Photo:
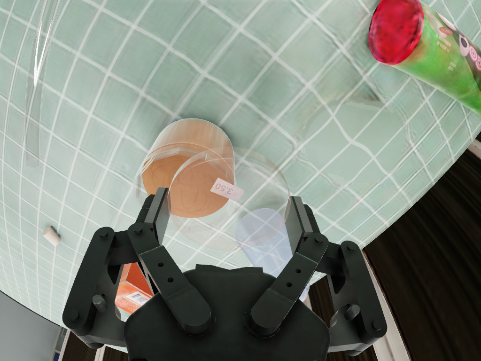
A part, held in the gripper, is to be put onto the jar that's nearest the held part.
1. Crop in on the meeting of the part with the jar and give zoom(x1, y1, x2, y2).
zoom(50, 20, 340, 310)
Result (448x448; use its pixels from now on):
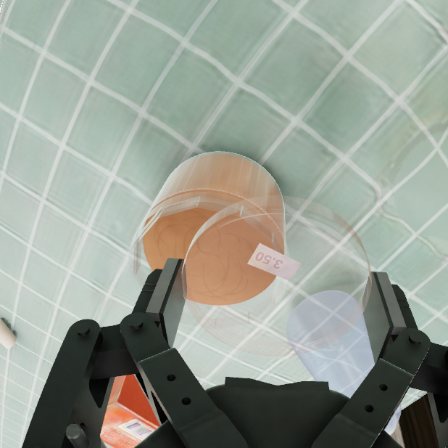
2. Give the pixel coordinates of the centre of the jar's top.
[206, 275]
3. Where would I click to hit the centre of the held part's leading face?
[276, 279]
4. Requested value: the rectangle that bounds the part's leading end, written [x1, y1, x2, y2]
[185, 195, 367, 341]
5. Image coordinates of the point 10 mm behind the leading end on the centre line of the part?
[276, 294]
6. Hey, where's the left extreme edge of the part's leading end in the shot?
[185, 267]
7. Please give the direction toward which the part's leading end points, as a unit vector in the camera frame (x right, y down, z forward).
[-0.03, -0.55, 0.84]
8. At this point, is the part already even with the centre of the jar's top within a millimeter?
no
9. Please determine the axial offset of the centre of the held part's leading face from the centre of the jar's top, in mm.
9 mm
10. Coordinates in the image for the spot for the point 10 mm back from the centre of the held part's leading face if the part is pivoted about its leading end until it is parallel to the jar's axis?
[276, 294]
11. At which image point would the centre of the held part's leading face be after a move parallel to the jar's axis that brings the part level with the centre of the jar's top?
[276, 267]
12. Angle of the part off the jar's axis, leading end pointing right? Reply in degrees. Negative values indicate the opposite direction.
+1.0
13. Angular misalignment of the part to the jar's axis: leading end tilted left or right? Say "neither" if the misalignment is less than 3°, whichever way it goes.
neither
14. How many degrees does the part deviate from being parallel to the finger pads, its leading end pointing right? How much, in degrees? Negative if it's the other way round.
-0.1
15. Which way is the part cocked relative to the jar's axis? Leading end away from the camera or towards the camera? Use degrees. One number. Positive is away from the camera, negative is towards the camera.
+0.3
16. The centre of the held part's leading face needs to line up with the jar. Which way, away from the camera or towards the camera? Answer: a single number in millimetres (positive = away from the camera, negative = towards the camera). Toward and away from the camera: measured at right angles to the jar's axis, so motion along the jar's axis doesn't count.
+10
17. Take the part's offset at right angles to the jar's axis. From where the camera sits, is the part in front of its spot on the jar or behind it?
in front
